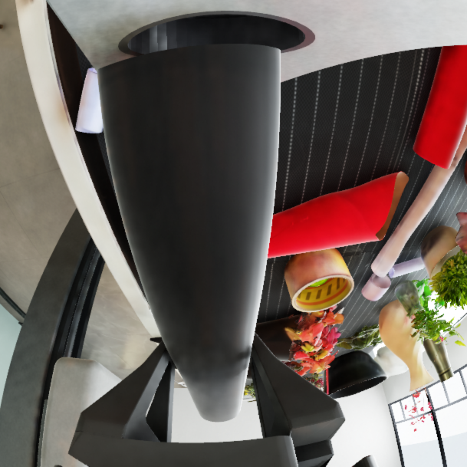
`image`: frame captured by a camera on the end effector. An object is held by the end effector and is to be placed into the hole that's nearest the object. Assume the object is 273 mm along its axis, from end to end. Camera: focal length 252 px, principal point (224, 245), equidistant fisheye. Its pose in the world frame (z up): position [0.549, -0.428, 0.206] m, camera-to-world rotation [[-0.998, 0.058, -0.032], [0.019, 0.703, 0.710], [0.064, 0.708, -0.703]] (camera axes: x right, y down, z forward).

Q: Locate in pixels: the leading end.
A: (186, 50)

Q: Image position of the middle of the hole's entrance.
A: (215, 38)

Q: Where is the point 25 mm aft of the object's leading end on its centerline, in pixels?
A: (191, 144)

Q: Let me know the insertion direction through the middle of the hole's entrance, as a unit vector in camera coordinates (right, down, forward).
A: [-0.04, -0.91, -0.41]

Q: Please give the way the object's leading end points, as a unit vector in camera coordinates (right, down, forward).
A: [-0.01, -0.78, -0.63]

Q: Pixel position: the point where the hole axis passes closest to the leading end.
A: (216, 54)

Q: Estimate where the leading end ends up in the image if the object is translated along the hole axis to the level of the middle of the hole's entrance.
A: (186, 33)

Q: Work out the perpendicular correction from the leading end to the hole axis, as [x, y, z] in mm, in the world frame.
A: [-7.2, 1.7, -4.5]

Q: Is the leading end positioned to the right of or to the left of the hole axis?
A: left

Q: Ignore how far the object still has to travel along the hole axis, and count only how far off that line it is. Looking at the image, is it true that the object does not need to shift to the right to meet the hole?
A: No

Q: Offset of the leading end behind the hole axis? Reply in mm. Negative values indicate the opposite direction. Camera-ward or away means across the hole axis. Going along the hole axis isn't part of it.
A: -4.7

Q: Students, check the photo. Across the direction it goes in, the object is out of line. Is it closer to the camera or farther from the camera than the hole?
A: Closer

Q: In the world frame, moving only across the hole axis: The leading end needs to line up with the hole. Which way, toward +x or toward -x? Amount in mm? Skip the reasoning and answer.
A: 7.2 mm -x

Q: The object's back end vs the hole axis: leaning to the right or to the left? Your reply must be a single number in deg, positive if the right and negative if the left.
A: 0

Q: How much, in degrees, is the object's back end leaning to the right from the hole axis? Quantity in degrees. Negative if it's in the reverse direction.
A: 0

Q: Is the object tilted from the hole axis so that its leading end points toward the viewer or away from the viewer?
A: toward

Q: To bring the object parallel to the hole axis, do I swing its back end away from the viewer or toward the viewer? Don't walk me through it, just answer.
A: toward

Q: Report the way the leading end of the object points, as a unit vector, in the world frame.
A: [-0.01, -0.99, -0.11]

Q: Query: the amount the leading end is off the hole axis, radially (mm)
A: 8.7
